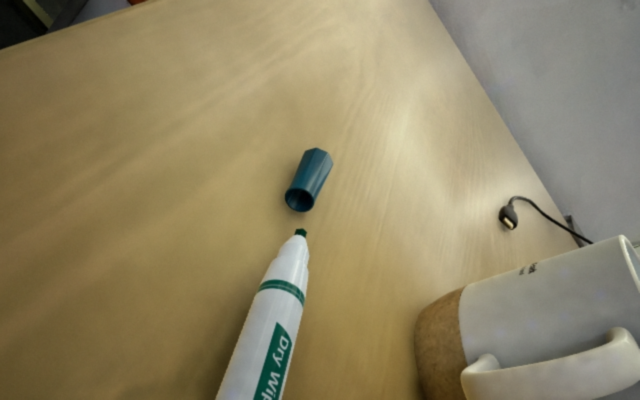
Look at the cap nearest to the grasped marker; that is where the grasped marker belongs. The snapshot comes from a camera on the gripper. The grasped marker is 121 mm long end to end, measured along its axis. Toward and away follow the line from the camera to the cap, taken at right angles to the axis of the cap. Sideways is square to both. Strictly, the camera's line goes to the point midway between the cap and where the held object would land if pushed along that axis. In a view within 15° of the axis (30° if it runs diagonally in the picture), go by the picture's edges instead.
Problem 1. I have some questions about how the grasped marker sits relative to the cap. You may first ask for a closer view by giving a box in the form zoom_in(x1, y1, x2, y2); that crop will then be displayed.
zoom_in(270, 180, 380, 290)
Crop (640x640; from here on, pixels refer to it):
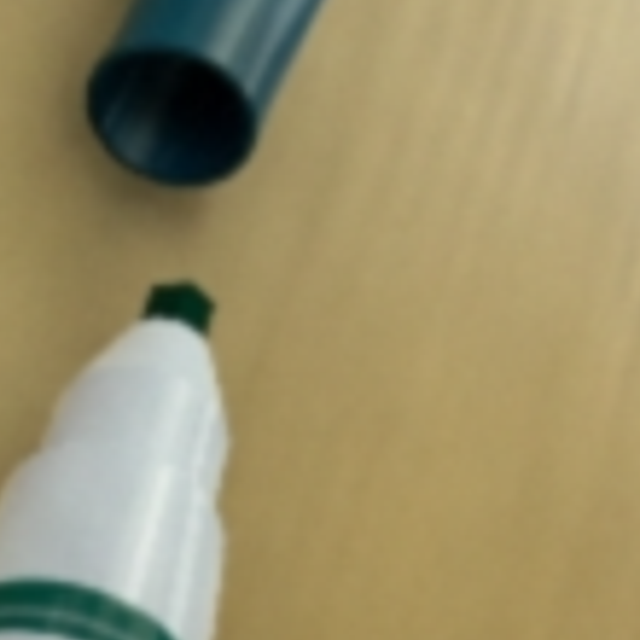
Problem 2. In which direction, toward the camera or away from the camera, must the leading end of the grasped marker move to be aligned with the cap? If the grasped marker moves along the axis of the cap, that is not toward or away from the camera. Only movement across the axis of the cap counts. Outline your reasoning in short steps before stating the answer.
Leading end at (178, 288), cap at (170, 116)
Gap along the axis ≈ 21.7 mm
Pushed straight in, it lands at (252, 115)
Its miss has a component of 34.2 px toward the camera
Scale that way ≈ 9.62 px/mm
Offset = 34.2 / 9.62 = 3.6 mm
=> Away
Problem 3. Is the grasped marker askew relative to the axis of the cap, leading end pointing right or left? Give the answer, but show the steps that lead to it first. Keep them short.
Leading end at (178, 288)
30 mm back along its center line: (82, 590)
If it were straight, that would be at (51, 583)
The difference has a component of 31.4 px right
At about 15.52 px/mm, that's 31.4 / 15.52 = 2.0 mm
Its back end leans asin(2.0 / 30) = 4° that way, so its leading end points left
=> Left
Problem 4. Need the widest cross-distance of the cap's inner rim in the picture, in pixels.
161 px
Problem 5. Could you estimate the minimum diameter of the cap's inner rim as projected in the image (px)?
123 px
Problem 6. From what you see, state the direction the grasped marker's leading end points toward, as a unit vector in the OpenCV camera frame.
[0.17, -0.60, 0.78]
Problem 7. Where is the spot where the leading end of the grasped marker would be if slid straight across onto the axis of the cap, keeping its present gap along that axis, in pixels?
(90, 287)
